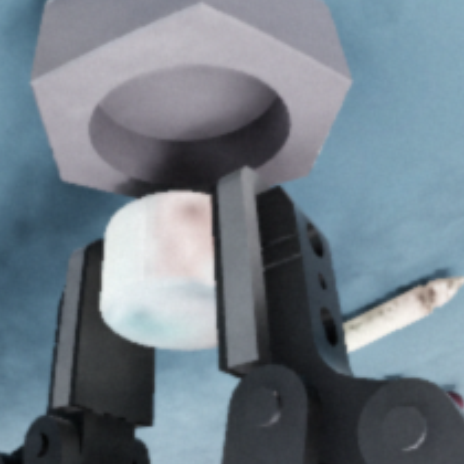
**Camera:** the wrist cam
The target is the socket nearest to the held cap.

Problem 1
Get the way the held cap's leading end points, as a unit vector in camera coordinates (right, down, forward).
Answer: [0.01, -0.84, 0.54]
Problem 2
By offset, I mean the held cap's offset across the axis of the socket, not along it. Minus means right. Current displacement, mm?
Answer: 2.6 mm
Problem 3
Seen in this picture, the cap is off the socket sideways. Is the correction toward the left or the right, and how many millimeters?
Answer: Toward the right, 2.6 mm
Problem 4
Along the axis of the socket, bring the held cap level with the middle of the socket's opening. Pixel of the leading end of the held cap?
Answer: (180, 199)
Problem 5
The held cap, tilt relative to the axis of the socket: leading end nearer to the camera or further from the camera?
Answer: Further
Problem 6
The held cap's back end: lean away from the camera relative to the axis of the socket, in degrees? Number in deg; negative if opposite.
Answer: -10
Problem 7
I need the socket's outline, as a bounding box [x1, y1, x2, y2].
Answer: [88, 64, 290, 185]
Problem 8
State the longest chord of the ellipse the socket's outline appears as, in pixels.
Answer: 203 px
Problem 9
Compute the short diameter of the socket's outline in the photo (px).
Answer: 120 px
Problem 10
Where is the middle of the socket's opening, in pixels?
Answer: (190, 134)
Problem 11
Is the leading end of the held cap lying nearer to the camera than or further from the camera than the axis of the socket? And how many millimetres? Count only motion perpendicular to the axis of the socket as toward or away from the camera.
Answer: Further, 23.8 mm
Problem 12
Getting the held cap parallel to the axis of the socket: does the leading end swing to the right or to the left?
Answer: Left
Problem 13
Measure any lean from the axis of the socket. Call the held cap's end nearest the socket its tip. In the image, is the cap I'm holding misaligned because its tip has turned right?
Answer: Yes
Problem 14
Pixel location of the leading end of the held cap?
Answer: (182, 236)
